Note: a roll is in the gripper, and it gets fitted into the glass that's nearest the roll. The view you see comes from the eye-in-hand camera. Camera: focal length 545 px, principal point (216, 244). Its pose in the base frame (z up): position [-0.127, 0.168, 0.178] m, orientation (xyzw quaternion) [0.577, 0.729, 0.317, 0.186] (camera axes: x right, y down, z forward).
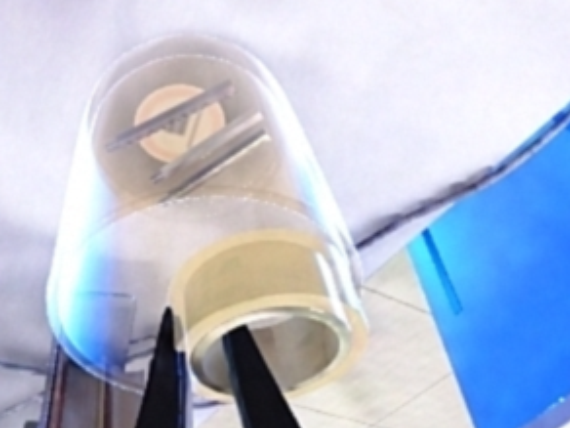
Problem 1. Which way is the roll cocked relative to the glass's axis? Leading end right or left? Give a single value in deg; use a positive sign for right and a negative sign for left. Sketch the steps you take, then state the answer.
Leading end at (257, 292)
10 mm back along its center line: (265, 328)
If it were straight, that would be at (264, 326)
The difference has a component of 0.8 px right
At about 4.63 px/mm, that's 0.8 / 4.63 = 0.2 mm
Its tail end leans asin(0.2 / 10) = 1° that way, so its leading end points left
So: -1
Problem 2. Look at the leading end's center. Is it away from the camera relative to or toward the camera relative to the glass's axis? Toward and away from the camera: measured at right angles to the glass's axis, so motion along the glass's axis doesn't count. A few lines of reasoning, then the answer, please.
Leading end at (257, 292), glass at (208, 312)
Gap along the axis ≈ 6.9 mm
Pushed straight in, it lands at (252, 270)
Its miss has a component of 33.9 px toward the camera
Scale that way ≈ 2.71 px/mm
Offset = 33.9 / 2.71 = 12.5 mm
So: Toward
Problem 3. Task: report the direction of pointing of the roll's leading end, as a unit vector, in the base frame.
[-0.05, -0.04, -1.00]
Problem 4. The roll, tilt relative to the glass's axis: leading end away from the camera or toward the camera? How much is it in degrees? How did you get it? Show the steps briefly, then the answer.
If it were straight, the roll would be seen about 49° from end-on
It's seen about 52° from end-on
Its tail end leans 52 - 49 = 3° away from the camera, so its leading end points toward the camera
So: 3° toward
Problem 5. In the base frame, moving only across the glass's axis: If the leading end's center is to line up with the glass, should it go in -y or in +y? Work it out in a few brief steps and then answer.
Move right ≈ -12.4 mm, along [-0.38, 0.93, 0.00]
Move away from the camera ≈ 12.5 mm, along [0.93, 0.38, 0.00]
y: -12.4 × 0.93 + 12.5 × 0.38 = -6.8 mm
So: -y
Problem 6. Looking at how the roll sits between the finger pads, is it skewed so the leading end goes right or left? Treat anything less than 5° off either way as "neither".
neither
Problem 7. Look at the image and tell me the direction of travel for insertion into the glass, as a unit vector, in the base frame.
[0.00, 0.00, -1.00]
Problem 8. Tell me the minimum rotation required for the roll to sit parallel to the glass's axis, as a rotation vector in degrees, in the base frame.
[2, -3, 0]
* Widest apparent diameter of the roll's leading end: 181 px
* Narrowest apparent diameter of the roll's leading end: 112 px
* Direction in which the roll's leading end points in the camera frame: [-0.12, -0.72, 0.69]
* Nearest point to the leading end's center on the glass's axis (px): (210, 333)
